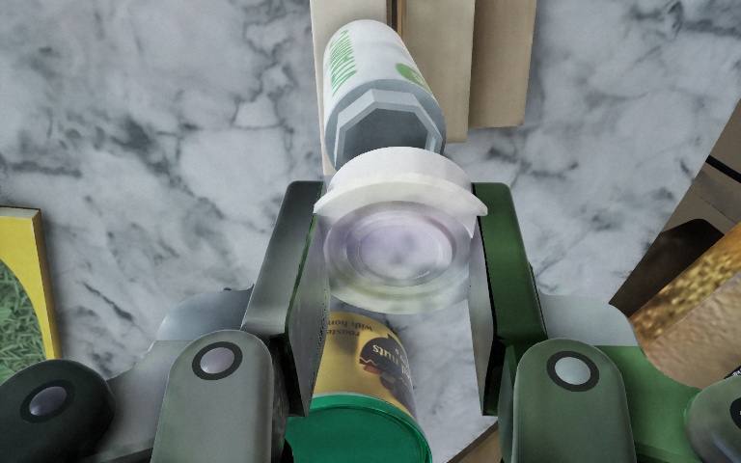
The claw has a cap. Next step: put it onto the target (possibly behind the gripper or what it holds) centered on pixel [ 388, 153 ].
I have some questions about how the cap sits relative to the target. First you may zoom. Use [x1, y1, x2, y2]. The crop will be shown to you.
[290, 60, 590, 360]
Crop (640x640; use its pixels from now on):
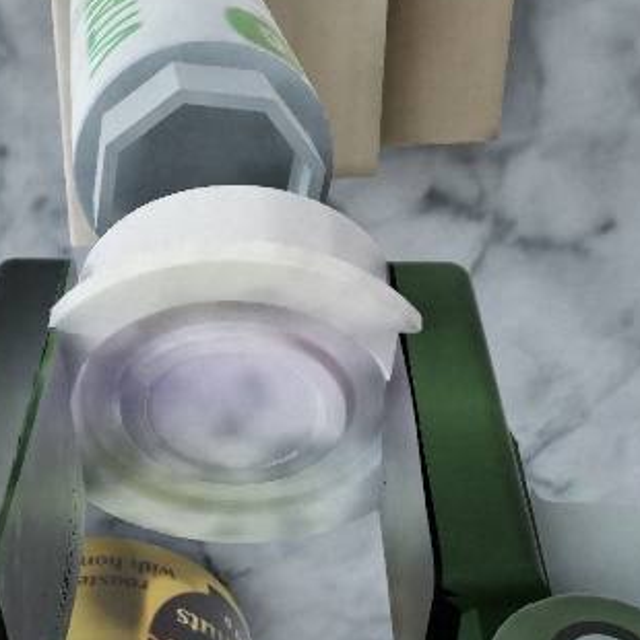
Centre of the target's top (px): [209, 199]
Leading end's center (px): [236, 309]
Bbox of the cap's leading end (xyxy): [75, 180, 398, 416]
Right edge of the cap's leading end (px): [399, 289]
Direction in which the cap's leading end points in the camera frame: [0.06, -0.72, 0.69]
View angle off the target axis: 22.8°
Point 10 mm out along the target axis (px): [219, 240]
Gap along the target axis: 18.4 mm
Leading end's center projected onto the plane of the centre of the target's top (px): [215, 227]
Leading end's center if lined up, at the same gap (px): [230, 278]
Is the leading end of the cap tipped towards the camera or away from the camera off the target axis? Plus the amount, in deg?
Towards, 14.4°
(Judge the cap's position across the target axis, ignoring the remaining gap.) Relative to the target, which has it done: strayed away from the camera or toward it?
away
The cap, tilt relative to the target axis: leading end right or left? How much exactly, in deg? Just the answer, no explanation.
Right, 11.0°
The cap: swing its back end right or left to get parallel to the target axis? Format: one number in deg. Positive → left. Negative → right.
-11.0
